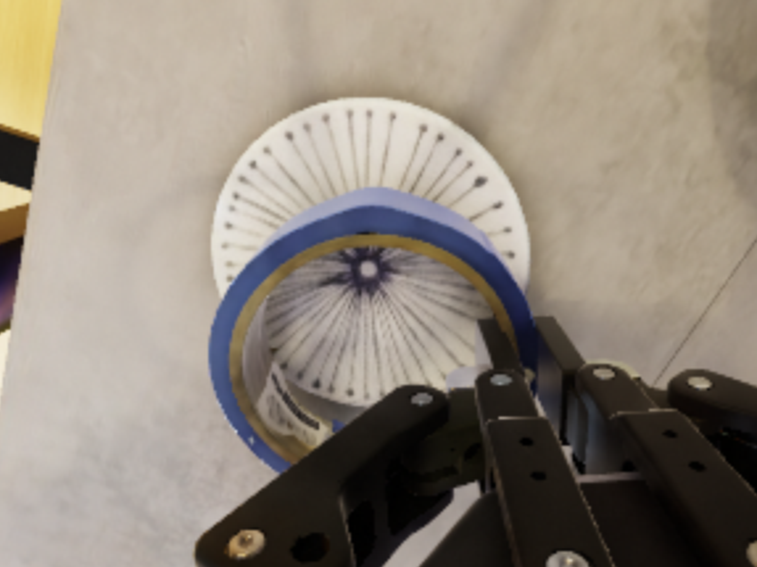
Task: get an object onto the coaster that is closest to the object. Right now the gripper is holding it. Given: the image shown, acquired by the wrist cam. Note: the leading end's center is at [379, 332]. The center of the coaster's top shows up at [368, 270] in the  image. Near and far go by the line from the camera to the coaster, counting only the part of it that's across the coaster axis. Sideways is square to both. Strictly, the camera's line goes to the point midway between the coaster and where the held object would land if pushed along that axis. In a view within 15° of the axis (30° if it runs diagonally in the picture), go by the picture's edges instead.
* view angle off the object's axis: 25.8 degrees
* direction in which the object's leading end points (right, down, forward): [-0.03, -0.39, 0.92]
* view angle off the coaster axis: 20.4 degrees
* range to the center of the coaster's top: 18.0 cm
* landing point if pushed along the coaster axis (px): [381, 326]

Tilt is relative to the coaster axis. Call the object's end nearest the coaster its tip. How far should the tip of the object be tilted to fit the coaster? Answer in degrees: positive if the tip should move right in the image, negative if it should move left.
+5.6°

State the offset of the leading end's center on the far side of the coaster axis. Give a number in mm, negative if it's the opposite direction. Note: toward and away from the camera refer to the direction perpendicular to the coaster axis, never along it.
17

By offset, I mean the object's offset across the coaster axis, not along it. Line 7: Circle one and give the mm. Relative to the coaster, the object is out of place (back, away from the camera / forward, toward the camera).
Back, away from the camera, 17 mm
